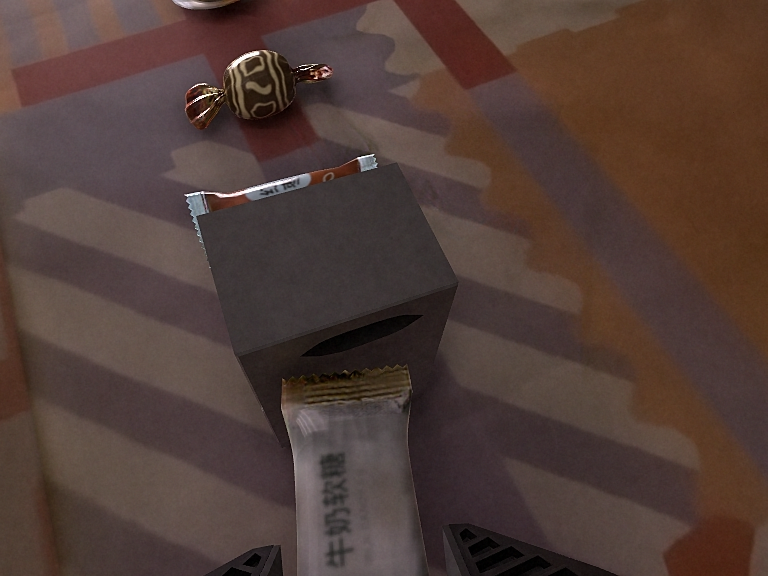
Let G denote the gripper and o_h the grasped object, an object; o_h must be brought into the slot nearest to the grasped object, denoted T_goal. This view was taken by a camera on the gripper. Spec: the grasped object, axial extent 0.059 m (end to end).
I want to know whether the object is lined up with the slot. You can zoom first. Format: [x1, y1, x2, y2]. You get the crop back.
[170, 166, 580, 576]
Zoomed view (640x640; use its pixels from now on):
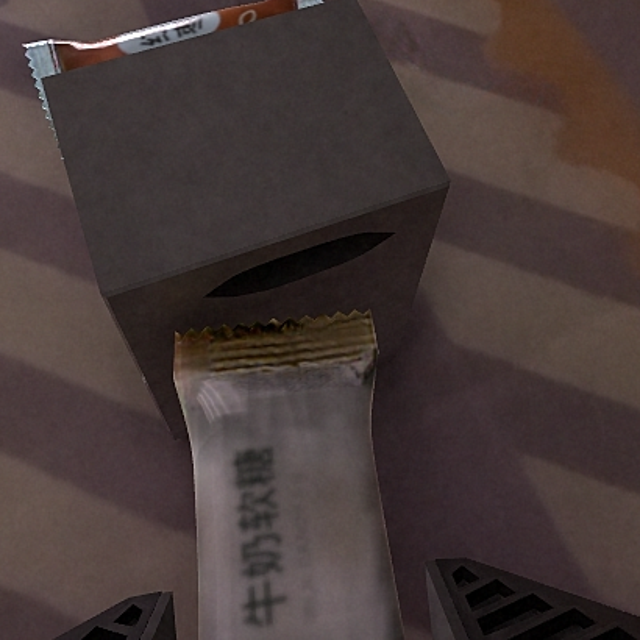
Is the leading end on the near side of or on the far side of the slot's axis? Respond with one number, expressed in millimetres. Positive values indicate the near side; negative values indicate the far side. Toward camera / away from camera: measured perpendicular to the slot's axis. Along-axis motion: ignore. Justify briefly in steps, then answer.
Leading end at (273, 319), slot at (301, 265)
Gap along the axis ≈ 4.1 mm
Pushed straight in, it lands at (262, 291)
Its miss has a component of 9.8 px to the far side
Scale that way ≈ 2.99 px/mm
Offset = 9.8 / 2.99 = 3.3 mm
Final answer: -3.3
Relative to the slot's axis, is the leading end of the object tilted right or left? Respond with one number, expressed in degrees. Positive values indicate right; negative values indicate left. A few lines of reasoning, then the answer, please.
Leading end at (273, 319)
30 mm back along its center line: (297, 566)
If it were straight, that would be at (361, 555)
The difference has a component of 62.1 px left
At about 9.18 px/mm, that's 62.1 / 9.18 = 6.8 mm
Its tail end leans asin(6.8 / 30) = 13° that way, so its leading end points right
Final answer: 13
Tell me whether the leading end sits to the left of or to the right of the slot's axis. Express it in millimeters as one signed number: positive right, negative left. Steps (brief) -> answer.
Leading end at (273, 319), slot at (301, 265)
Gap along the axis ≈ 4.1 mm
Pushed straight in, it lands at (262, 291)
Its miss has a component of 45.6 px left
Scale that way ≈ 7.81 px/mm
Offset = 45.6 / 7.81 = 5.8 mm
Final answer: -5.8
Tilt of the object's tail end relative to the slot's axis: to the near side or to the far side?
Near side
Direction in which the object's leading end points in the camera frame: [-0.13, -0.80, 0.58]
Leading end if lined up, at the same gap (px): (313, 293)
